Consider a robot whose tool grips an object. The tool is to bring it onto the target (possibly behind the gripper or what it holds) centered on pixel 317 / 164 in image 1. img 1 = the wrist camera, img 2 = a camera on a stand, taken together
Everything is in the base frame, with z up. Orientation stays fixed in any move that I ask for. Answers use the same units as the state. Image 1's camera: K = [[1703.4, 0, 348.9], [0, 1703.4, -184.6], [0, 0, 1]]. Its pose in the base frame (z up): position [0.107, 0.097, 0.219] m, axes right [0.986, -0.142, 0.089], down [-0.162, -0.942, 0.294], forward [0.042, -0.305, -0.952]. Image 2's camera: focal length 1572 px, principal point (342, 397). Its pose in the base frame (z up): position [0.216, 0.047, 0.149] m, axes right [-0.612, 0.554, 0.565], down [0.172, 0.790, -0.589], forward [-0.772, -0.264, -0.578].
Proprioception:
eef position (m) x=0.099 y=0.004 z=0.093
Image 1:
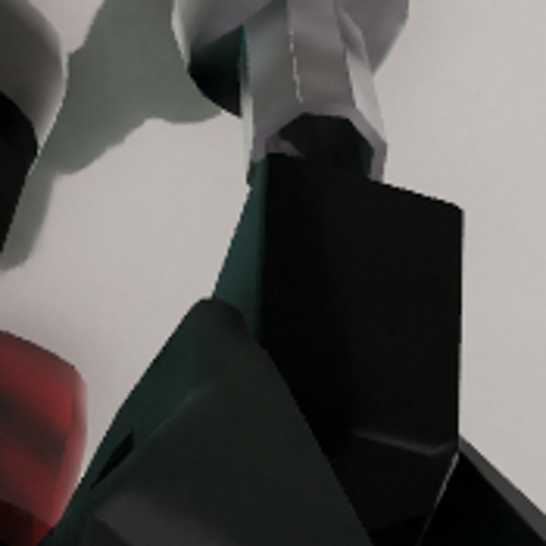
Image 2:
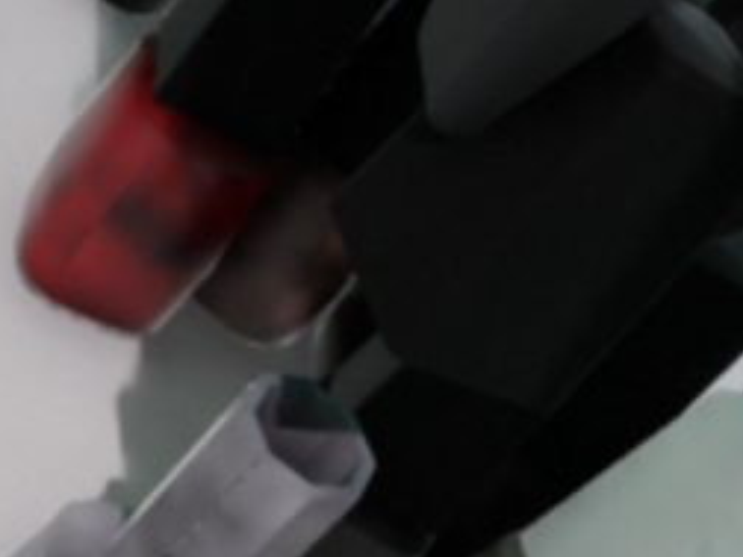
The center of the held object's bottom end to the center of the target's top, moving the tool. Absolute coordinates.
x=0.099 y=0.004 z=0.073
